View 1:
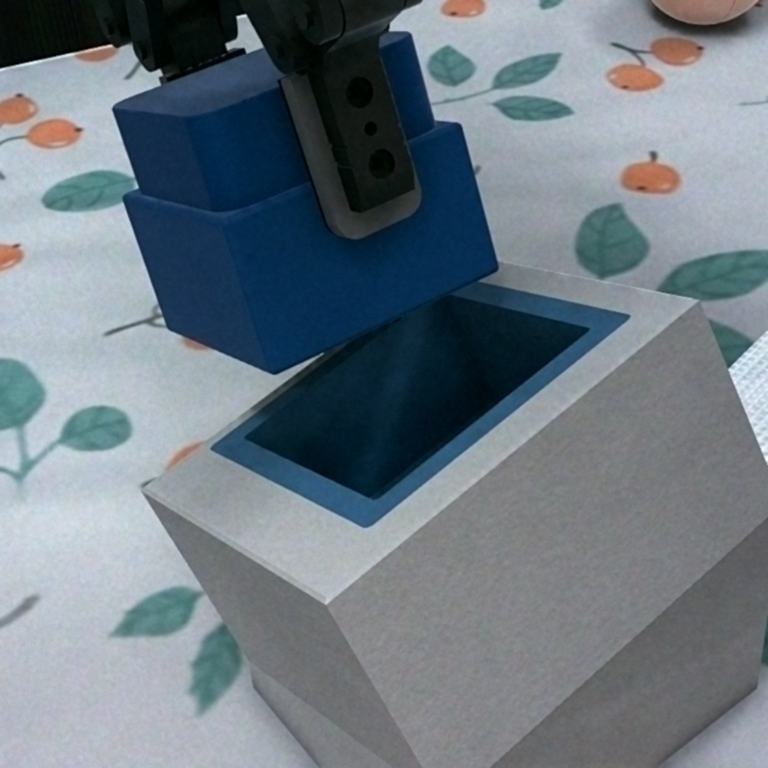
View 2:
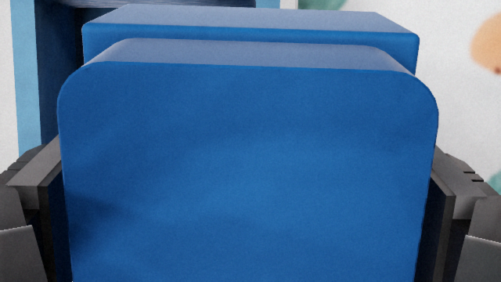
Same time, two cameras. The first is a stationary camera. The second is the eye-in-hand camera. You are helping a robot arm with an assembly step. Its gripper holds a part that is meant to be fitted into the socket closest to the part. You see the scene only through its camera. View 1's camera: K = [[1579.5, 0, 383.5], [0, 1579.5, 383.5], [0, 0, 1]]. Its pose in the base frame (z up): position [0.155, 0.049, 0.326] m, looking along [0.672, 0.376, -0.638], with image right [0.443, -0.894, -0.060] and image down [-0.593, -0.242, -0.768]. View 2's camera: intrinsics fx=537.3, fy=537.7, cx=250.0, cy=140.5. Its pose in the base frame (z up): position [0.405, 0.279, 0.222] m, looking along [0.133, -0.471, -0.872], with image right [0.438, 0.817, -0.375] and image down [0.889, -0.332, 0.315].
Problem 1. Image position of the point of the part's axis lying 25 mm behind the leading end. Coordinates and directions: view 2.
(247, 162)
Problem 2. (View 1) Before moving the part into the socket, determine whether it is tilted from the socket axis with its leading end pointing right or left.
left
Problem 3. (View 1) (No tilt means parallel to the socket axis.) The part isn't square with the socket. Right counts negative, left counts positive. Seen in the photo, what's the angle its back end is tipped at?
-11°
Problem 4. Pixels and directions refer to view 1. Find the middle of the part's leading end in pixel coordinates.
(328, 302)
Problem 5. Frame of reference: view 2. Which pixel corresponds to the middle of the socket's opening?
(147, 107)
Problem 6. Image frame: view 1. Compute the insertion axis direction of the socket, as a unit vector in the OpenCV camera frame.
[0.42, 0.80, 0.43]
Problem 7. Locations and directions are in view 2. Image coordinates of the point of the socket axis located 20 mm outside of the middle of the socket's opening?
(132, 114)
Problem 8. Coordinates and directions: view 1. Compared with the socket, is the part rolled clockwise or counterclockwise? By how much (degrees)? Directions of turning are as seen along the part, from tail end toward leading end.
1 degree clockwise
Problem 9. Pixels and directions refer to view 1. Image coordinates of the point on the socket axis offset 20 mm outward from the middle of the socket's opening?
(372, 315)
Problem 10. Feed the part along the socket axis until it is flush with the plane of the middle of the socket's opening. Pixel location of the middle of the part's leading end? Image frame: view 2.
(248, 120)
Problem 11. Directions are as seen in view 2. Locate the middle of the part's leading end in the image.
(248, 127)
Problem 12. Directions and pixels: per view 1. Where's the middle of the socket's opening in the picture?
(409, 385)
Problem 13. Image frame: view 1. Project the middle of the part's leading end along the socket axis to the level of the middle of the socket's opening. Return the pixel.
(356, 355)
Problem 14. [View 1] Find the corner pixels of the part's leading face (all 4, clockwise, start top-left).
(166, 332), (373, 241), (502, 271), (273, 378)
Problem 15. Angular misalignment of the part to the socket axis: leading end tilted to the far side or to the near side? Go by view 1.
near side
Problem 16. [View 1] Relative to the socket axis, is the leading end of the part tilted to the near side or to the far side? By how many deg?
4 degrees to the near side
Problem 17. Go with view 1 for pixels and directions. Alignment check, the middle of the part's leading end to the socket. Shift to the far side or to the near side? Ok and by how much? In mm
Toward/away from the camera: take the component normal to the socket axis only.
29.4 mm to the near side
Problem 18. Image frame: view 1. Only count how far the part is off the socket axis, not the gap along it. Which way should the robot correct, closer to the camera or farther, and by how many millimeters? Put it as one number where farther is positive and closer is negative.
-29.4 mm
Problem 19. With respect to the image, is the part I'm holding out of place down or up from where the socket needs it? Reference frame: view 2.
down
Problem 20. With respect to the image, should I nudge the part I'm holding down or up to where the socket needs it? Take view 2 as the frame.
up
